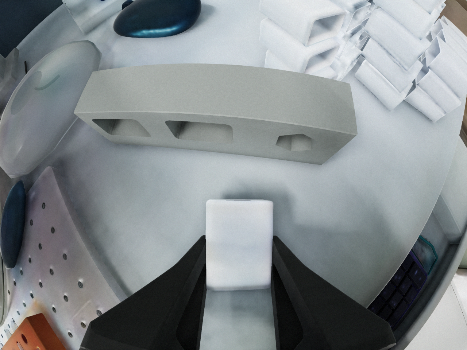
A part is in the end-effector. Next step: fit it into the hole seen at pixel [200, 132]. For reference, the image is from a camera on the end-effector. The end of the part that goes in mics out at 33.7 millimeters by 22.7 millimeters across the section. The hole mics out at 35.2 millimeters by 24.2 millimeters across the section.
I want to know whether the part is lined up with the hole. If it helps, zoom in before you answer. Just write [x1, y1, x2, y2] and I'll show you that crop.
[140, 110, 380, 350]
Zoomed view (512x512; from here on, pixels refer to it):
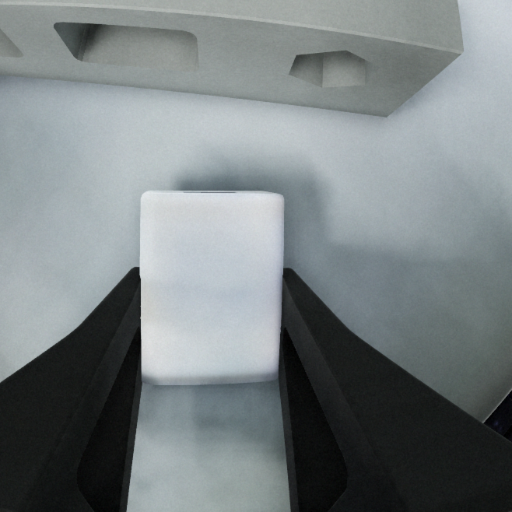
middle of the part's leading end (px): (210, 192)
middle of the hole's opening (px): (129, 48)
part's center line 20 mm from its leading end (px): (209, 271)
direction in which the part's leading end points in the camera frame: [0.01, -1.00, 0.08]
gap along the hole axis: 32.2 mm
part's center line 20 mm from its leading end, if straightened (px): (199, 273)
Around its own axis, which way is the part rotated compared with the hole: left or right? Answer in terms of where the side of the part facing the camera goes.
right
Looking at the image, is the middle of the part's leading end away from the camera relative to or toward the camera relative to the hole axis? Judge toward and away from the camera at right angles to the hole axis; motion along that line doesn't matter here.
away
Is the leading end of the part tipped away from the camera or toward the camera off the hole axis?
toward
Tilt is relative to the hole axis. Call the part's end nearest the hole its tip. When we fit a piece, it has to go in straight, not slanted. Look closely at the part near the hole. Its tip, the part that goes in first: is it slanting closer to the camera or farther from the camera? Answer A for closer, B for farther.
A
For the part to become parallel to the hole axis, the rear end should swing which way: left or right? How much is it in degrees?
8° left
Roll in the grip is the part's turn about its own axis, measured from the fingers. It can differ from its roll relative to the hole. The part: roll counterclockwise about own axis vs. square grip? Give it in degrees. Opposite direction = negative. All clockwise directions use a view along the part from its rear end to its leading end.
-6
